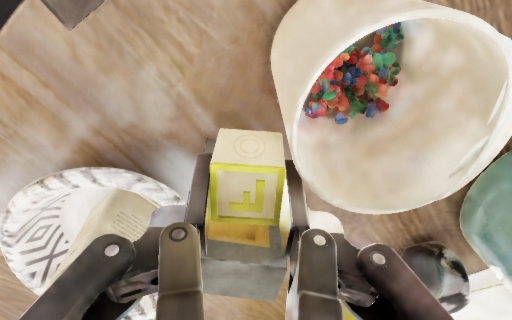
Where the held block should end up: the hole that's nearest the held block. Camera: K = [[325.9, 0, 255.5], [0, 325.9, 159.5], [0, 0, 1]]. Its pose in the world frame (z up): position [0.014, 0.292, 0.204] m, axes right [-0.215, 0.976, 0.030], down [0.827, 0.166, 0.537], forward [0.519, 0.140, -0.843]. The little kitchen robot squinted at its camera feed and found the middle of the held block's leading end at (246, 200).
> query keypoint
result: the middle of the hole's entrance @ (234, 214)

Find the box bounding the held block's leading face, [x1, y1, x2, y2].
[210, 179, 278, 226]

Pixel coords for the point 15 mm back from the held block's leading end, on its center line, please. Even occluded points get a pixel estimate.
(248, 174)

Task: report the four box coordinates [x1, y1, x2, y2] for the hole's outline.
[201, 191, 263, 242]

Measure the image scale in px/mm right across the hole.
1.9

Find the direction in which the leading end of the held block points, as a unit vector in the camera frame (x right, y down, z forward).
[-0.07, 0.85, 0.52]

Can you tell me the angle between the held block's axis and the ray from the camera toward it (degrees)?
51

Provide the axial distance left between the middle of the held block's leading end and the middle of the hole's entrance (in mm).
19

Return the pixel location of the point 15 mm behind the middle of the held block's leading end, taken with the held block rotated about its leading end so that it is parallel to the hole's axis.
(253, 174)

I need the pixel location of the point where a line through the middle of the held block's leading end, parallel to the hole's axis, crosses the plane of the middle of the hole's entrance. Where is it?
(238, 230)

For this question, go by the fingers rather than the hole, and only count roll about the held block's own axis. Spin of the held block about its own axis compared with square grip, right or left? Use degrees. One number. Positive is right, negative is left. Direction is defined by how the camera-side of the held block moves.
-3

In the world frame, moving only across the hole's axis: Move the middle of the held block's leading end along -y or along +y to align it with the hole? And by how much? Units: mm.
3 mm -y

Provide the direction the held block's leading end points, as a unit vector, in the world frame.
[0.99, 0.14, 0.01]

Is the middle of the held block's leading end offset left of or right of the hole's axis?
Right

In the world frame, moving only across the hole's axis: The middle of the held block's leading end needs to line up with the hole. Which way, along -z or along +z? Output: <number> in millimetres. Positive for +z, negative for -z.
-11

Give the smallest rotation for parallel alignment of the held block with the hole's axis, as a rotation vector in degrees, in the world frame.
[0, 1, -8]

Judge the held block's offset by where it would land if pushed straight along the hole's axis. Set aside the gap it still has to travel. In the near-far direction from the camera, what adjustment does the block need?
Move it farther from the camera.

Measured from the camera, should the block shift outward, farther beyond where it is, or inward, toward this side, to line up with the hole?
Outward

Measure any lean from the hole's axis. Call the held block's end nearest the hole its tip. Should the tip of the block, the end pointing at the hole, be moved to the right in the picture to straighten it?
No

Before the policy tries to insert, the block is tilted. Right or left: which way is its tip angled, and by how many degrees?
Right, 8 degrees

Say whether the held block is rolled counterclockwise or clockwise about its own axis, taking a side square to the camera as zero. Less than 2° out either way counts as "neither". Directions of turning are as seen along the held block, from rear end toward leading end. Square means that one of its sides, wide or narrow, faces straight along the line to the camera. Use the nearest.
neither

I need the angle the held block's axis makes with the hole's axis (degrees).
8
